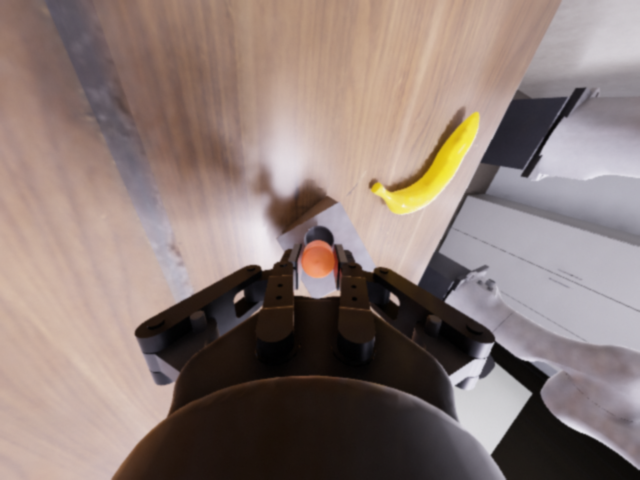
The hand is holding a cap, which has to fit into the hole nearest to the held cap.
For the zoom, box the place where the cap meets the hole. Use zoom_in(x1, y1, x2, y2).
zoom_in(280, 200, 380, 300)
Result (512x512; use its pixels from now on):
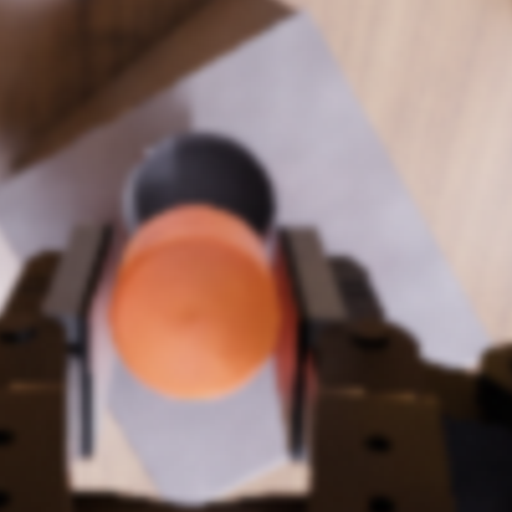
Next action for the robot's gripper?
Tilt the cap's tail end 3 deg to the left, pivoting on its leading end. Move the cap 11.8 mm toward the top of the picture. Then slide it straight in.
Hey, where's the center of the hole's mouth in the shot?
(199, 208)
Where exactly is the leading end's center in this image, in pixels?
(195, 281)
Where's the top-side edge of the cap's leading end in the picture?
(195, 206)
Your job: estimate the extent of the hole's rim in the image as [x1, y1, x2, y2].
[123, 131, 275, 283]
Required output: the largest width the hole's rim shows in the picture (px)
153
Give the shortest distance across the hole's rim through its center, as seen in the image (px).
150
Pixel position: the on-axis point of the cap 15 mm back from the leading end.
(194, 303)
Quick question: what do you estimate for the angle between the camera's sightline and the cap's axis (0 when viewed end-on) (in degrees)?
14
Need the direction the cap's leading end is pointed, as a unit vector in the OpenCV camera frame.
[0.00, -0.16, 0.99]
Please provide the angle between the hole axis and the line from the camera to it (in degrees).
10
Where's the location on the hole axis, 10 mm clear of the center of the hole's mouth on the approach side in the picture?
(195, 217)
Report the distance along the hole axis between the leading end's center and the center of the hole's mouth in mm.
Can't tell exactly from nearly end-on: probably 0 to 16 mm. A look from the side would settle it.
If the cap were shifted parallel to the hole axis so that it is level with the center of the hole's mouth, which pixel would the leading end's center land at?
(198, 270)
